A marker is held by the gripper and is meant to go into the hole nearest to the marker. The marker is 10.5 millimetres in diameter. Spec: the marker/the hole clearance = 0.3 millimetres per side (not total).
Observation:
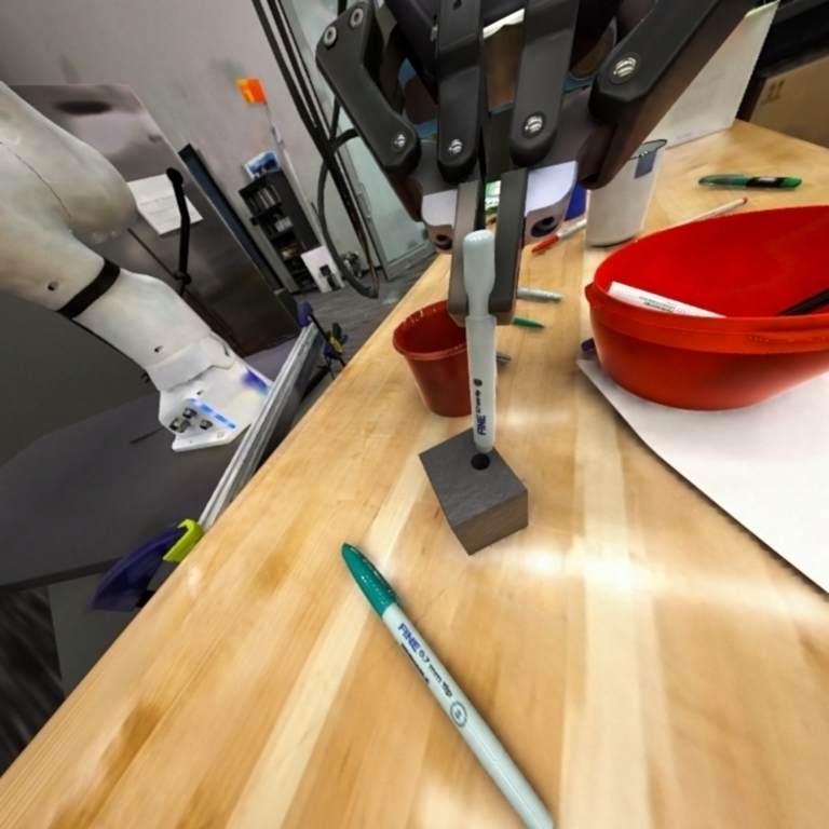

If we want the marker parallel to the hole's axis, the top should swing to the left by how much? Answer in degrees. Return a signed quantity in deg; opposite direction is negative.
6
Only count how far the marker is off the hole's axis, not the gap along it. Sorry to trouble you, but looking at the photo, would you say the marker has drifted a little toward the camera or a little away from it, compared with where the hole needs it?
away
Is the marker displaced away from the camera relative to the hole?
Yes
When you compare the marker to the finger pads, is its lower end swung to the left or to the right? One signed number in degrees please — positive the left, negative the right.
-1
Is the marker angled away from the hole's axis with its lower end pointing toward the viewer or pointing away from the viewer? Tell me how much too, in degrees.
Away, 1°
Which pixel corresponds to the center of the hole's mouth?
(480, 461)
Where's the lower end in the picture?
(484, 453)
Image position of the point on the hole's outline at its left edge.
(470, 463)
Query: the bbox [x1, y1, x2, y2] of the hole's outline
[470, 453, 490, 470]
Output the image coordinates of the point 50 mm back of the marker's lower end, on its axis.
(482, 390)
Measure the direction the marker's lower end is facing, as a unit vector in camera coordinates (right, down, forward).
[0.22, 0.66, 0.72]
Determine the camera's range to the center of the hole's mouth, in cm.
14.8 cm
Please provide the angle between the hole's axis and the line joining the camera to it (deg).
32°
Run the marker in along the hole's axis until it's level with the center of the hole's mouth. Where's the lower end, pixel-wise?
(485, 455)
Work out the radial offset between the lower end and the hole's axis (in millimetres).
5 mm
